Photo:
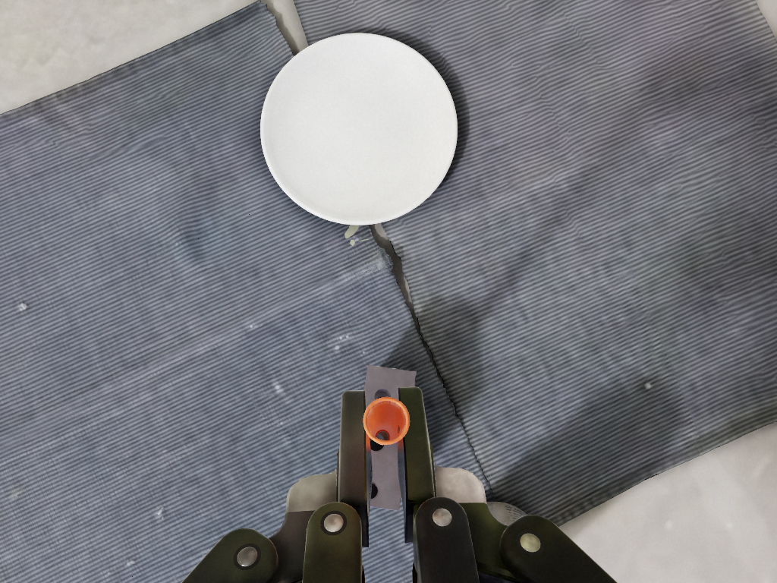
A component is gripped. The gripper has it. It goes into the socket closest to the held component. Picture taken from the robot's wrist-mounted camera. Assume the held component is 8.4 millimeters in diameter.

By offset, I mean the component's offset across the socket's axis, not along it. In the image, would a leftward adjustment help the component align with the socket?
Yes
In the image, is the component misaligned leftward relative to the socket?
No
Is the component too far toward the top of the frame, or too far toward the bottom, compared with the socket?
Too far toward the top
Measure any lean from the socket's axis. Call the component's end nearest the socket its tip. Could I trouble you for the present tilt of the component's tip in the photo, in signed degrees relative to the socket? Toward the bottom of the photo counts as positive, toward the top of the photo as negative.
-6°
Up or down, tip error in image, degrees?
Up 6°
